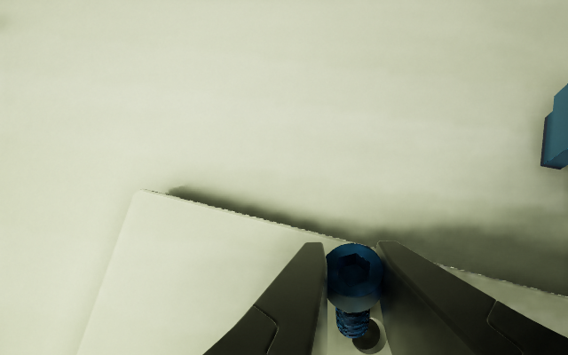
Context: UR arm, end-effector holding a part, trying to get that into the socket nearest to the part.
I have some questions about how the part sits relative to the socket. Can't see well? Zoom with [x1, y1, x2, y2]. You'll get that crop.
[300, 245, 410, 355]
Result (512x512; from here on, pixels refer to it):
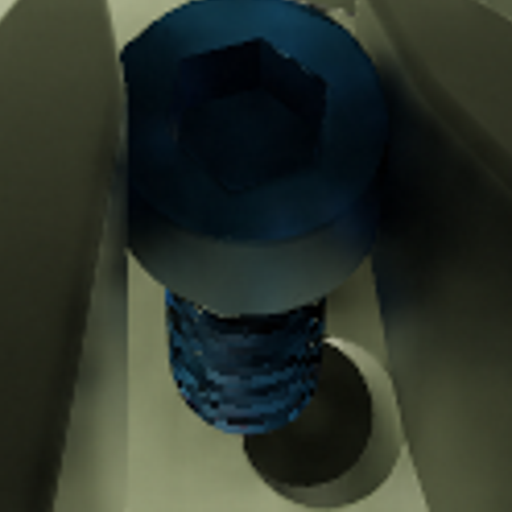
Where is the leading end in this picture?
(244, 360)
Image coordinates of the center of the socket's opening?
(321, 421)
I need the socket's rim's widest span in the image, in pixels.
171 px
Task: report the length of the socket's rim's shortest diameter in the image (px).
159 px
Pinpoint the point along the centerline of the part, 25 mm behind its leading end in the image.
(246, 143)
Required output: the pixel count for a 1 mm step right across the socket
18.0
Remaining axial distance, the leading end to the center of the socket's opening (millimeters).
Can't tell exactly when looking along the axis: roughly 0 to 9 mm. A side view would help.
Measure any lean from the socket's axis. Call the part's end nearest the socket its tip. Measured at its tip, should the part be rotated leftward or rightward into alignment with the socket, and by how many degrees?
Leftward, 2°
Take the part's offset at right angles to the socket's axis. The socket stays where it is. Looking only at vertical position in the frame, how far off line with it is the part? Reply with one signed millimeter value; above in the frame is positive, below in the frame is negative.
+3.3 mm
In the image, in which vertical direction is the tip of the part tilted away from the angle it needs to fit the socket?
Down
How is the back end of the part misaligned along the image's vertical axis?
Tilted up
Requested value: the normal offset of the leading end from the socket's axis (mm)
5.6 mm
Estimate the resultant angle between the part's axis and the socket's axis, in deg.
24°
